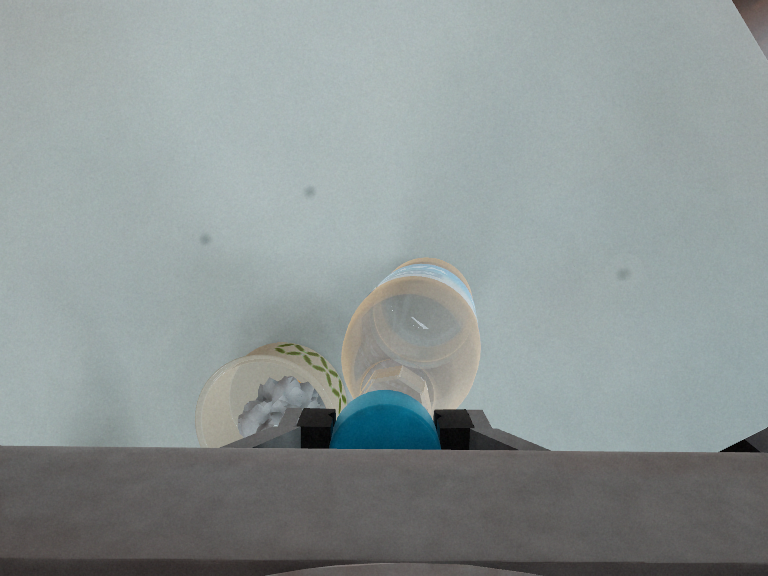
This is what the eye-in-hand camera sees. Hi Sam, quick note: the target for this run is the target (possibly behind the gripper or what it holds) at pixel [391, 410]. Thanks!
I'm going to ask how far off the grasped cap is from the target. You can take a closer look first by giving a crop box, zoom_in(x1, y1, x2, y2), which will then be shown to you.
zoom_in(280, 340, 470, 530)
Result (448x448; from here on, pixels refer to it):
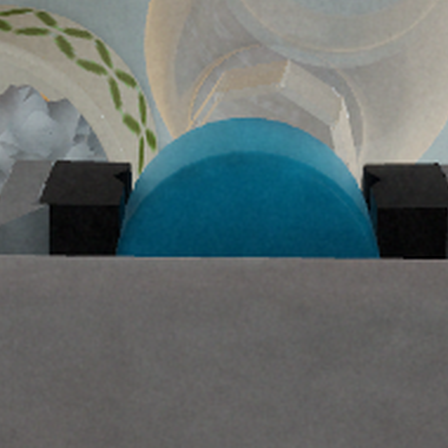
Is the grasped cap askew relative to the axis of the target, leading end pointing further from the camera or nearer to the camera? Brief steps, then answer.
Leading end at (246, 232)
10 mm back along its center line: (247, 267)
If it were straight, that would be at (234, 269)
The difference has a component of 5.4 px nearer to the camera
At about 7.9 px/mm, that's 5.4 / 7.9 = 0.7 mm
Its back end leans asin(0.7 / 10) = 4° that way, so its leading end points further from the camera
So: Further
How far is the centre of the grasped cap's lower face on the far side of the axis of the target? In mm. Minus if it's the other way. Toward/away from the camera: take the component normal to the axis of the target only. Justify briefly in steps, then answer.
Leading end at (246, 232), target at (263, 166)
Gap along the axis ≈ 22.2 mm
Pushed straight on, it lands at (266, 166)
Its miss has a component of 0.9 px nearer to the camera
Scale that way ≈ 6.6 px/mm
Offset = 0.9 / 6.6 = 0.1 mm
So: -0.1
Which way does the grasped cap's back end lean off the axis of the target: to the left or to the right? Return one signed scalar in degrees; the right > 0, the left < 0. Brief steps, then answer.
Leading end at (246, 232)
10 mm back along its center line: (247, 267)
If it were straight, that would be at (234, 269)
The difference has a component of 11.1 px to the right
At about 8.53 px/mm, that's 11.1 / 8.53 = 1.3 mm
Its back end leans asin(1.3 / 10) = 7° that way, so its leading end points to the left
So: +7
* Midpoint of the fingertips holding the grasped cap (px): (246, 213)
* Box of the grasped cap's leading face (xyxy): [123, 113, 368, 349]
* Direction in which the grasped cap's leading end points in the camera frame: [-0.01, -0.12, 0.99]
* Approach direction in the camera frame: [0.13, -0.15, 0.98]
